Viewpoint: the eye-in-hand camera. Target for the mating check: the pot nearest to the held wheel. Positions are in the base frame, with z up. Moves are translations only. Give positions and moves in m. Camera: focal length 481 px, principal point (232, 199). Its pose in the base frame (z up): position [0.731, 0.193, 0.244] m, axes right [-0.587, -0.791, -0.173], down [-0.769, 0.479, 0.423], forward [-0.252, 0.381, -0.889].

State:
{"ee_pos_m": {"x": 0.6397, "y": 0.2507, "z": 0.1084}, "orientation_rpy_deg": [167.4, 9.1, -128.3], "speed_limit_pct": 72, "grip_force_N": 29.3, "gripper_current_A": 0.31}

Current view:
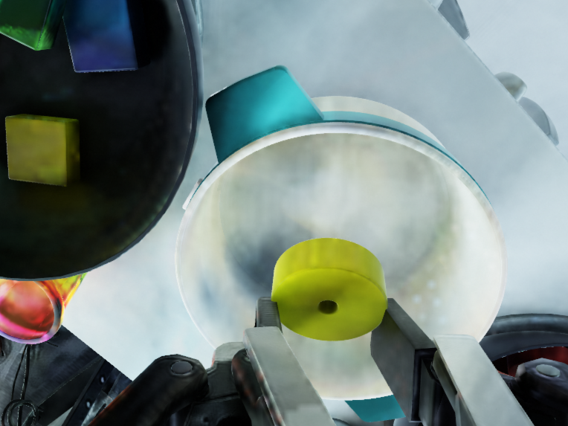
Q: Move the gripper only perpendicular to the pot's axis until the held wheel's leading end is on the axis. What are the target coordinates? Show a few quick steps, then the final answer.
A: Now at {"x": 0.6397, "y": 0.2507, "z": 0.1084}
Move by {"x": -0.0118, "y": 0.0060, "z": 0.0000}
x: 0.6397 - 0.0118 = 0.6279
y: 0.2507 + 0.0060 = 0.2567
z: 0.1084 + 0.0000 = 0.1084
Answer: {"x": 0.6279, "y": 0.2567, "z": 0.1084}
